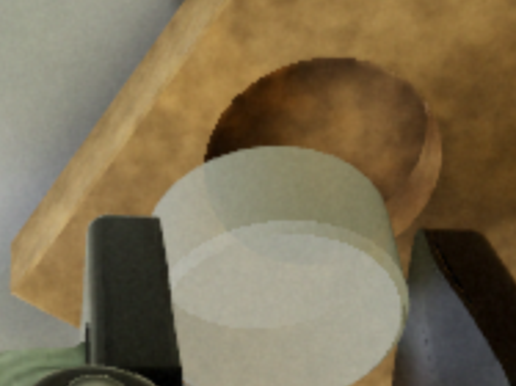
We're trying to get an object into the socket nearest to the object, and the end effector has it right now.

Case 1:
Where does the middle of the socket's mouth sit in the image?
(322, 165)
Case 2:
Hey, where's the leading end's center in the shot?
(266, 241)
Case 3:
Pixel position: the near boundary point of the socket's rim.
(293, 62)
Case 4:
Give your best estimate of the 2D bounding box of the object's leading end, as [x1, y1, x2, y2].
[144, 146, 390, 328]
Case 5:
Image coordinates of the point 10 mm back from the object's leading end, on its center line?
(276, 304)
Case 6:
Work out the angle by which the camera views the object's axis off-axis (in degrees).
42°
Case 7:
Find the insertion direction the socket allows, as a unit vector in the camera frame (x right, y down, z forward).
[0.01, -0.50, 0.86]
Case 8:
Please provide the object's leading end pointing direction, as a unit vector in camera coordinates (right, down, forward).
[0.01, -0.65, 0.76]
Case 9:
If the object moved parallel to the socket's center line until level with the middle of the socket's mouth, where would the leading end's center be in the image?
(252, 183)
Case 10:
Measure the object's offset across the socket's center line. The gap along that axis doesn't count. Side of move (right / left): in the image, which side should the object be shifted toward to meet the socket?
Right
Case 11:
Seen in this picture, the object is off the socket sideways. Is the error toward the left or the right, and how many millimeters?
Toward the left, 8.4 mm
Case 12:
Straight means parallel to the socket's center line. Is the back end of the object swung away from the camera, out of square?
Yes
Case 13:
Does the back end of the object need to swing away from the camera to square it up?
No
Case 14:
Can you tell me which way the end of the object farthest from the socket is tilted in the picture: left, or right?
Left
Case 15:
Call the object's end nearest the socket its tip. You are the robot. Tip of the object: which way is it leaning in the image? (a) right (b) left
a
